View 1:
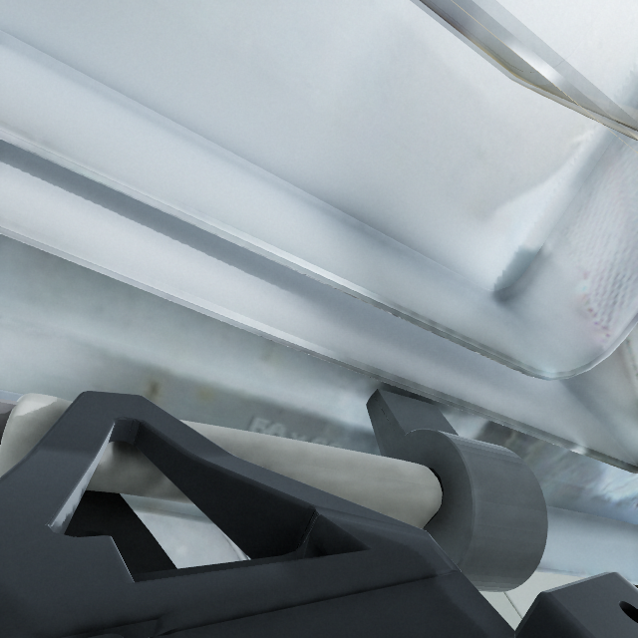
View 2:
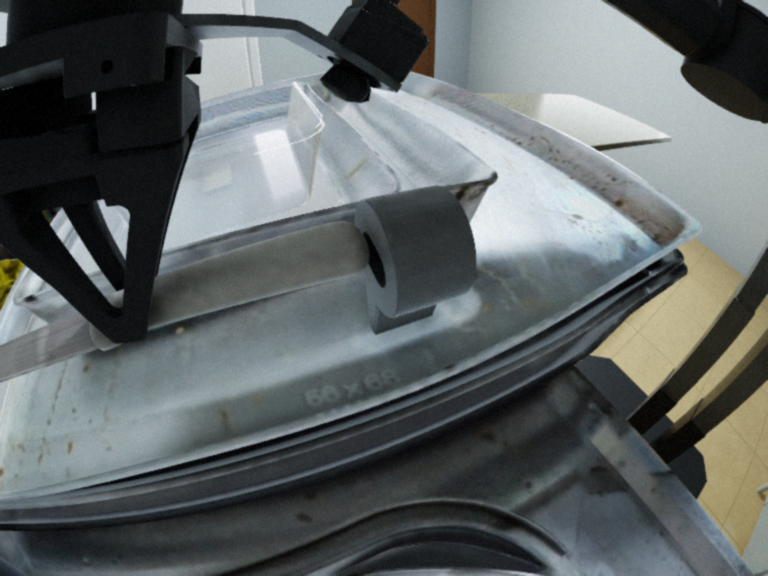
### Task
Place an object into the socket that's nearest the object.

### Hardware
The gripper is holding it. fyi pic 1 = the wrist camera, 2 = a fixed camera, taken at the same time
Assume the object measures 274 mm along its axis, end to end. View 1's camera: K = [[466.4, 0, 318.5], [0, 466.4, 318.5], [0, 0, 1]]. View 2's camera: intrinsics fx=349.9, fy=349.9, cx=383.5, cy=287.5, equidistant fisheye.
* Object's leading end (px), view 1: [427, 504]
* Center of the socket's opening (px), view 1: [417, 502]
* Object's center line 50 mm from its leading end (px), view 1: [288, 481]
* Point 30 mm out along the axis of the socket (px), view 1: [342, 490]
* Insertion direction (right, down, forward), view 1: [0.86, 0.29, 0.42]
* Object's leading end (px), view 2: [364, 243]
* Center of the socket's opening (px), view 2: [373, 259]
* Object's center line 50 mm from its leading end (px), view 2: [244, 276]
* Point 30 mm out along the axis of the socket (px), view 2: [301, 278]
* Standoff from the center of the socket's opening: 2.0 mm
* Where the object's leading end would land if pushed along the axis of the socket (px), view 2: [369, 242]
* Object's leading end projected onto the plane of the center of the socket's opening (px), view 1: [431, 505]
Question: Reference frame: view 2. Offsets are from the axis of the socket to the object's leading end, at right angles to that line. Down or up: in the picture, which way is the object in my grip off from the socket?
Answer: up
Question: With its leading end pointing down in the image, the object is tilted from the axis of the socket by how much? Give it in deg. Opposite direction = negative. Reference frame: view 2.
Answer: -1
